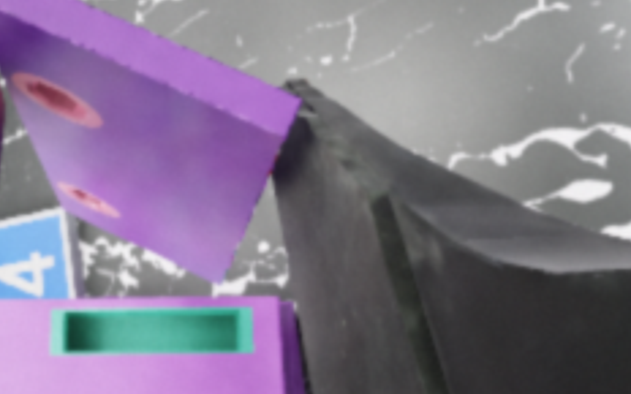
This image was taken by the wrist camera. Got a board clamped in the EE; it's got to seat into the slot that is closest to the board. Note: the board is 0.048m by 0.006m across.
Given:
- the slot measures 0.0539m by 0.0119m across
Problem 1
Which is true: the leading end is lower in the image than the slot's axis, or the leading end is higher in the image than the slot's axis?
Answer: Higher

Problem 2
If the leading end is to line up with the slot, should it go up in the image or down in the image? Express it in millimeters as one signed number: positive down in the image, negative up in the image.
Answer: 21

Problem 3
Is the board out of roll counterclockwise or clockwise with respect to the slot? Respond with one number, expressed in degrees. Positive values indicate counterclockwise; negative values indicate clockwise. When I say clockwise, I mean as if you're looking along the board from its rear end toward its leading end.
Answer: -26.6

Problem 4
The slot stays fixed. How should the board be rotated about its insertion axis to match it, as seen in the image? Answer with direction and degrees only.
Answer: counterclockwise 26.6 degrees
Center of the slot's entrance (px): (151, 330)
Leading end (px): (144, 237)
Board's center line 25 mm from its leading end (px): (143, 217)
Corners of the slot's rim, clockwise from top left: (63, 311), (239, 309), (241, 350), (62, 352)
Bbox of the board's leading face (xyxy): [61, 190, 229, 286]
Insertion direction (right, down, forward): [0.01, 0.35, 0.94]

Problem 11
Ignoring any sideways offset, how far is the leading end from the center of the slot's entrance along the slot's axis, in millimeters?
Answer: Can't tell exactly when looking along the axis: roughly 30 to 59 mm. A look from the side would settle it.
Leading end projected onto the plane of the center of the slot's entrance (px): (146, 261)
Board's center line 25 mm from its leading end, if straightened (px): (143, 217)
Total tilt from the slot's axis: 0.2 degrees
